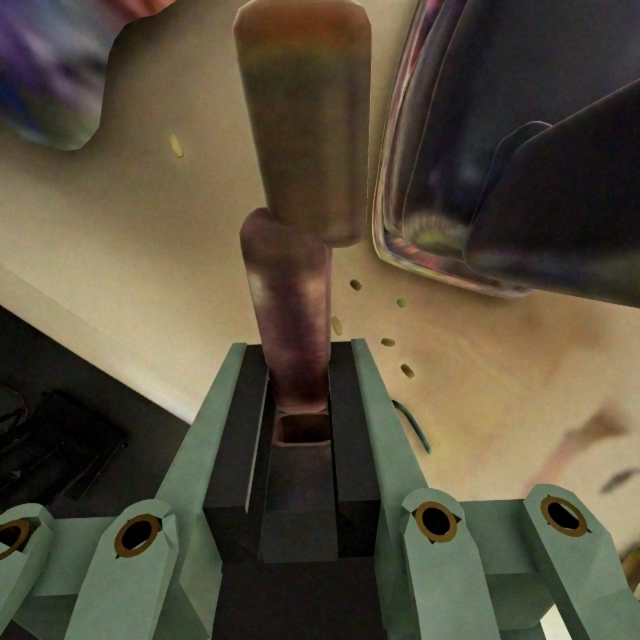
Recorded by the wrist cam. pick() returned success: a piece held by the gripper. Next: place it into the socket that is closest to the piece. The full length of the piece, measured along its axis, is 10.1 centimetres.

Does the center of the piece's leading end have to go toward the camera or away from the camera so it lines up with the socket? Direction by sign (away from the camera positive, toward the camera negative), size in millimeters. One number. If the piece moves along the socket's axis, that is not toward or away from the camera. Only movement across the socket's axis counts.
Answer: -2.1
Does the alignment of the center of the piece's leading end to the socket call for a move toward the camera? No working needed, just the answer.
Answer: Yes
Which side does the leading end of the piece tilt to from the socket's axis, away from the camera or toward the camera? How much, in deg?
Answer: Away, 8 degrees
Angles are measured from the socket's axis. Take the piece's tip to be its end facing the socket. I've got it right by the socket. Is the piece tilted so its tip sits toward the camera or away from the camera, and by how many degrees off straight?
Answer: Tip away from the camera, 8°
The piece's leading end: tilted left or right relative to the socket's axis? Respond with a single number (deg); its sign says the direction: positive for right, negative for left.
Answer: 2
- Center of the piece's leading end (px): [304, 404]
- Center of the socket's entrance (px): [305, 428]
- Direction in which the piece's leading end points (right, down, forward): [0.02, 0.69, 0.73]
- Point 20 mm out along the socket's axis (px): [303, 392]
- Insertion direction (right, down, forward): [0.00, 0.78, 0.62]
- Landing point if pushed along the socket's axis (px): [305, 423]
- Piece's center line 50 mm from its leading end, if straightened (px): [299, 281]
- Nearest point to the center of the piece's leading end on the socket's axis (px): [304, 409]
